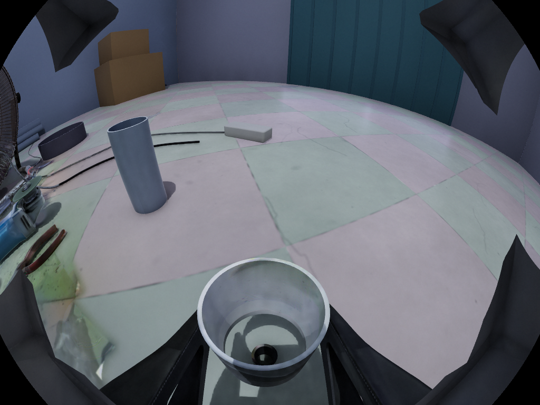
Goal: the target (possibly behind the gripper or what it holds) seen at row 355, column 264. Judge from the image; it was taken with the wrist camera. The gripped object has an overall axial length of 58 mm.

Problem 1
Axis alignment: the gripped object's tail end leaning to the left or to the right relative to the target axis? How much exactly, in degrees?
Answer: Left, 1 degree
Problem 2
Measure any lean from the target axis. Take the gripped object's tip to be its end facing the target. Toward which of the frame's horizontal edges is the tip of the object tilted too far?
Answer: Toward the bottom edge
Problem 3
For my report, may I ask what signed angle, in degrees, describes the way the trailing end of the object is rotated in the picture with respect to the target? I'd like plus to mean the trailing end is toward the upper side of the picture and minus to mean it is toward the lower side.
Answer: +5°
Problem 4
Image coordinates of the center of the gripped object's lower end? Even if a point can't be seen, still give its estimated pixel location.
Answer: (264, 347)
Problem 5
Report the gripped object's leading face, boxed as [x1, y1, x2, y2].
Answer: [222, 311, 307, 386]
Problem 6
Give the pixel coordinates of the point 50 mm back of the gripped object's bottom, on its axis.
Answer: (263, 314)
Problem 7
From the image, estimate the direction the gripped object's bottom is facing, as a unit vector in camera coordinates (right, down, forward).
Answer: [-0.01, 0.84, 0.54]
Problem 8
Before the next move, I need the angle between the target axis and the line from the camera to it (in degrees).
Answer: 10 degrees
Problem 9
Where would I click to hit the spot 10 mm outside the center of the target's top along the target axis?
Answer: (264, 352)
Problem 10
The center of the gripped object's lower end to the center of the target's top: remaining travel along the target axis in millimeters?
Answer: Can't tell exactly from nearly end-on: probably 3 to 19 mm. A look from the side would help.
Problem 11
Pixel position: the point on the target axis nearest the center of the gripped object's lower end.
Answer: (264, 351)
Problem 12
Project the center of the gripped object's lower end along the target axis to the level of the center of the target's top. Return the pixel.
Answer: (264, 351)
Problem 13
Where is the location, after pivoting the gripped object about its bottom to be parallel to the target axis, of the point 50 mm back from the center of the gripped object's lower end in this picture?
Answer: (266, 324)
